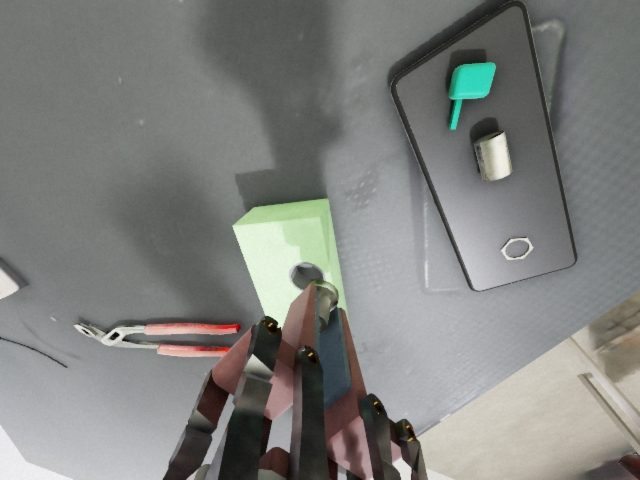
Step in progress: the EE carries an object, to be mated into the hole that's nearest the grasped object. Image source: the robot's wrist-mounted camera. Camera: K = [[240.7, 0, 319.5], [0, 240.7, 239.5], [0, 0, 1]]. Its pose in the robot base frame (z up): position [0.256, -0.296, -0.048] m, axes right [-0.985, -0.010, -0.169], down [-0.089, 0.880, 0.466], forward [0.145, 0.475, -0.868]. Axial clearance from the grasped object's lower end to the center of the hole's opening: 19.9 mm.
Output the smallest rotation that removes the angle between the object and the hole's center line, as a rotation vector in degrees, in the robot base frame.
[0, -1, 0]
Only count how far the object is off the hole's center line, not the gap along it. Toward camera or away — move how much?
7 mm away from the camera.
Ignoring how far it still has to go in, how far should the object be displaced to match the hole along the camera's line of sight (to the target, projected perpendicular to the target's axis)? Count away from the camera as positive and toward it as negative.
+7 mm
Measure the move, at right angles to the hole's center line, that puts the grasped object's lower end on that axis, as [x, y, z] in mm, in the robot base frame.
[15.1, 3.3, 0.0]
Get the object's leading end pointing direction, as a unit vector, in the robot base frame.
[-0.02, 0.00, -1.00]
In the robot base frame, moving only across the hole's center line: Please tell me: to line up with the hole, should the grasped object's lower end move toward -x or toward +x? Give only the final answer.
+x
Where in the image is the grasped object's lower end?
(322,293)
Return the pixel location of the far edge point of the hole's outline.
(303,290)
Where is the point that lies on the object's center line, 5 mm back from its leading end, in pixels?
(320,298)
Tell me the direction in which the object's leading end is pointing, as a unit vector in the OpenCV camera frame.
[0.19, -0.46, 0.87]
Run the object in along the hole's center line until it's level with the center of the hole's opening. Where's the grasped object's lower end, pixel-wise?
(326,276)
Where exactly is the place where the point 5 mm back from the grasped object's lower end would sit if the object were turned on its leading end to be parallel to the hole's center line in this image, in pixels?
(320,298)
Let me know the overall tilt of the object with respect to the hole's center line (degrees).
1°
